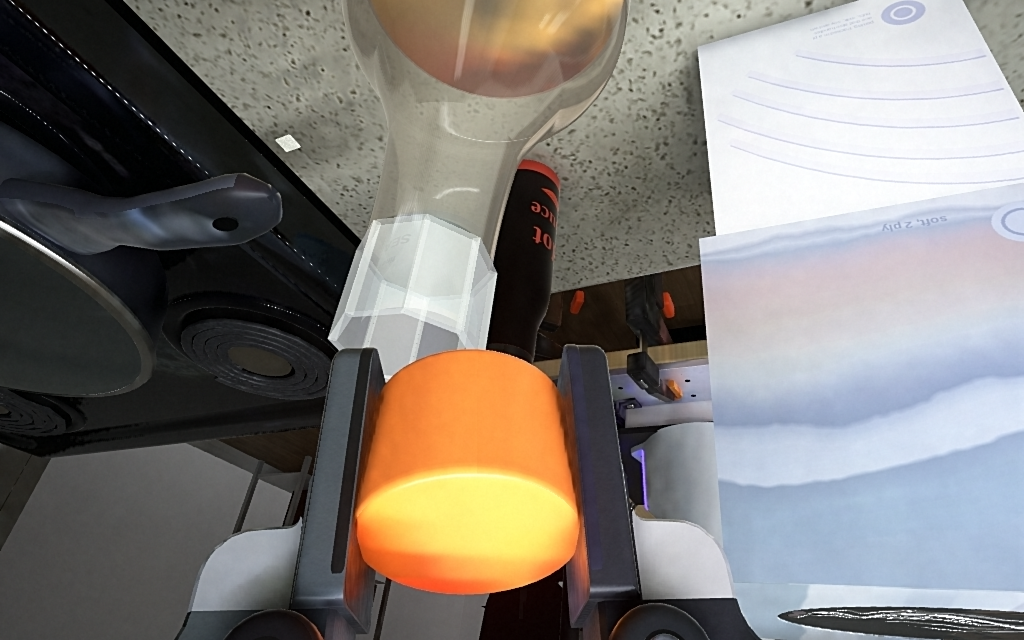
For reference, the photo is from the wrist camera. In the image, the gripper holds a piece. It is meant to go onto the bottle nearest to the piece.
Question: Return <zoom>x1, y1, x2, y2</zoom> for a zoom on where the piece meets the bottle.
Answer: <zoom>150, 100, 690, 640</zoom>
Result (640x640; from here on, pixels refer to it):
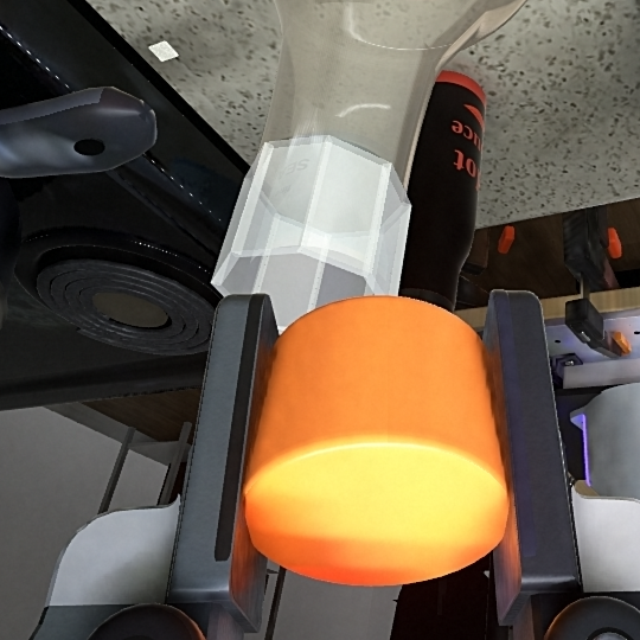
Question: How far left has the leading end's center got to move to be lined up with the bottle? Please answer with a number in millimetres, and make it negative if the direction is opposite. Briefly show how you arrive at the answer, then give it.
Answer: Leading end at [380, 372], bottle at [303, 297]
Gap along the axis ≈ 7.8 mm
Pushed straight on, it lands at [388, 322]
Its miss has a component of 88.0 px right
Scale that way ≈ 7.11 px/mm
Offset = 88.0 / 7.11 = 12.4 mm
=> +12.4
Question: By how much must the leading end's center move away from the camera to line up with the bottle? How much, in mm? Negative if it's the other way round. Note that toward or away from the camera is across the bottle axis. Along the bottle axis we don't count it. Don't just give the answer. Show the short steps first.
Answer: Leading end at [380, 372], bottle at [303, 297]
Gap along the axis ≈ 7.8 mm
Pushed straight on, it lands at [388, 322]
Its miss has a component of 9.0 px farther from the camera
Scale that way ≈ 3.33 px/mm
Offset = 9.0 / 3.33 = 2.7 mm
=> -2.7
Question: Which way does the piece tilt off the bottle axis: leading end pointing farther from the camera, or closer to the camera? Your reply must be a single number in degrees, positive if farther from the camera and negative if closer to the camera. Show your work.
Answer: If it were straight, the piece would be seen about 66° from end-on
It's seen about 49° from end-on
Its rear end leans 66 - 49 = 17° closer to the camera, so its leading end points farther from the camera
=> +17
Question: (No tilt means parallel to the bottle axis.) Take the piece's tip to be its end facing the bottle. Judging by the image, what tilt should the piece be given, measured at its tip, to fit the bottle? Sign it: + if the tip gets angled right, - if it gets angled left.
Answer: 5°
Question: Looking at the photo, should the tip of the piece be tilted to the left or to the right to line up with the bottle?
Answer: To the right.
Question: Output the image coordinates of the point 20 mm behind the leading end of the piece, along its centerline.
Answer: [377, 504]
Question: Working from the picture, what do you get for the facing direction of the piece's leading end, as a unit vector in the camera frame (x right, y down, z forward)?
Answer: [-0.04, -0.65, 0.76]
